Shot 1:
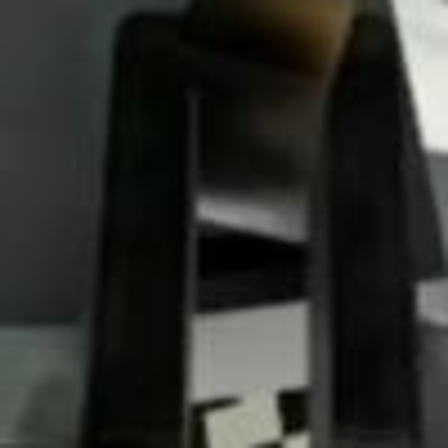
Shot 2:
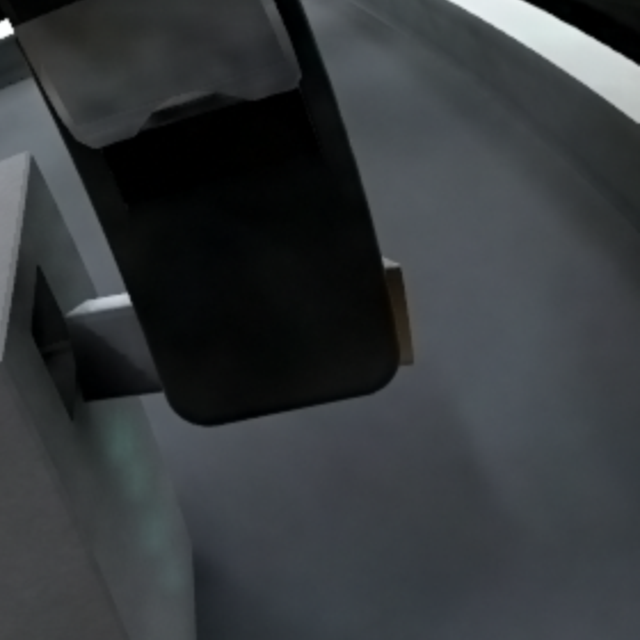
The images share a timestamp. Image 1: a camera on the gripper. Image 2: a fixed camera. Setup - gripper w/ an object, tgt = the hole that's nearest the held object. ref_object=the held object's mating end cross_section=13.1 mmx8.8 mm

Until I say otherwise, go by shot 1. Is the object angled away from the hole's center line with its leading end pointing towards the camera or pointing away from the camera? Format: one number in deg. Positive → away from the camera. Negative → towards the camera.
-6

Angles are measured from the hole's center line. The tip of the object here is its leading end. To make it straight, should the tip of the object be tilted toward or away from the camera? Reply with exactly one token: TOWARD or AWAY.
AWAY

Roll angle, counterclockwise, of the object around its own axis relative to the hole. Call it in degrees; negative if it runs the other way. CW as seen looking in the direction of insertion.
-23

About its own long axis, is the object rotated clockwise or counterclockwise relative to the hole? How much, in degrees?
Clockwise, 23°

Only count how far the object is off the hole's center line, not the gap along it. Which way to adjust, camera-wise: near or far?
Near.

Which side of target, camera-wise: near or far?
Far.
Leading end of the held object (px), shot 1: [254, 192]
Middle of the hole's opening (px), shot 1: [254, 218]
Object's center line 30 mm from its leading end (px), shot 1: [267, 29]
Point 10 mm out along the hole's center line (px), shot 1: [252, 184]
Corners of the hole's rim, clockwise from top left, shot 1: [174, 179], [319, 159], [337, 257], [187, 278]
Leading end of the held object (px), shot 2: [86, 348]
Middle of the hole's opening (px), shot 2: [55, 339]
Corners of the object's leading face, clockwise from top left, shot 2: [64, 314], [87, 299], [105, 378], [83, 404]
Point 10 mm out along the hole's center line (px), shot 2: [148, 312]
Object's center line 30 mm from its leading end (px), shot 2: [379, 310]
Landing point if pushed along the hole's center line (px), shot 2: [62, 355]
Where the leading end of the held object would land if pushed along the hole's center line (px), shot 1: [255, 201]
